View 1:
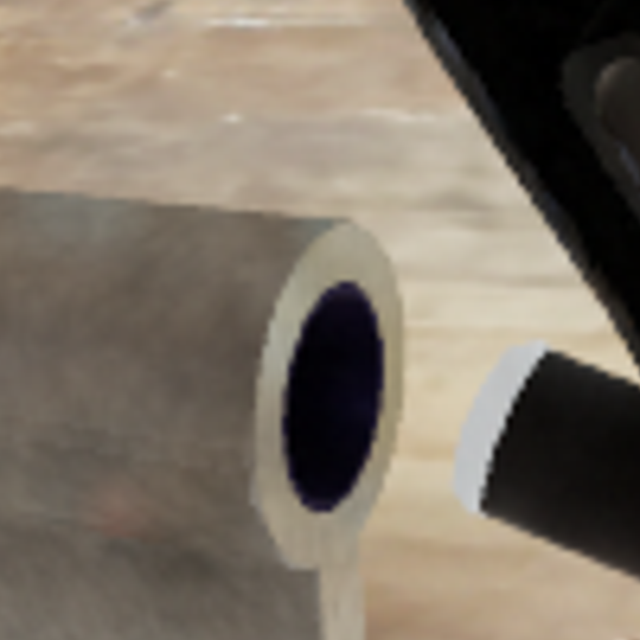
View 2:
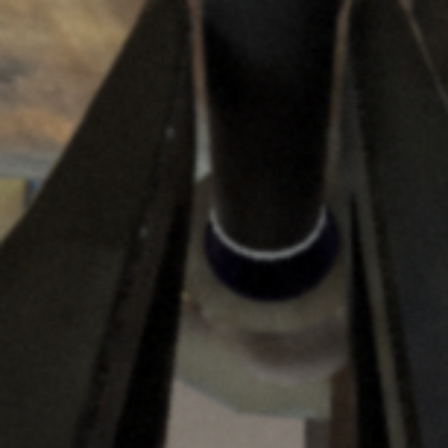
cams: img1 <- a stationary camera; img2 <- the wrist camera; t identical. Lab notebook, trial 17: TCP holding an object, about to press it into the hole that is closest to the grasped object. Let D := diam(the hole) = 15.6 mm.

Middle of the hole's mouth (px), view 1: [335, 398]
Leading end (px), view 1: [473, 414]
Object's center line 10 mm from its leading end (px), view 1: [601, 467]
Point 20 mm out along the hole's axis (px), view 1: [590, 433]
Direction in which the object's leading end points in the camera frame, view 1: [-0.89, -0.40, 0.21]
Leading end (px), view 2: [267, 222]
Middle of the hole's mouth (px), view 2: [271, 240]
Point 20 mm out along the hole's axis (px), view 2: [260, 198]
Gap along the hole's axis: 11.3 mm
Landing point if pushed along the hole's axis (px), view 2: [273, 244]
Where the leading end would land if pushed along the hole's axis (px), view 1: [332, 395]

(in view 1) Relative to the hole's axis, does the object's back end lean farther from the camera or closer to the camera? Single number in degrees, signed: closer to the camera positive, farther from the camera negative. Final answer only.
-9

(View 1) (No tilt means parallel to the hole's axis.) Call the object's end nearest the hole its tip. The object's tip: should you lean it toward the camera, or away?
away

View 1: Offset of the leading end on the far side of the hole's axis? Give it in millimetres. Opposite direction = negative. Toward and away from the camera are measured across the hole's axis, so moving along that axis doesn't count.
-0.6

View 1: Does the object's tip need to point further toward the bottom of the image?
Yes

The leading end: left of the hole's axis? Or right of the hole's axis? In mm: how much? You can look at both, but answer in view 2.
Right, 0.3 mm
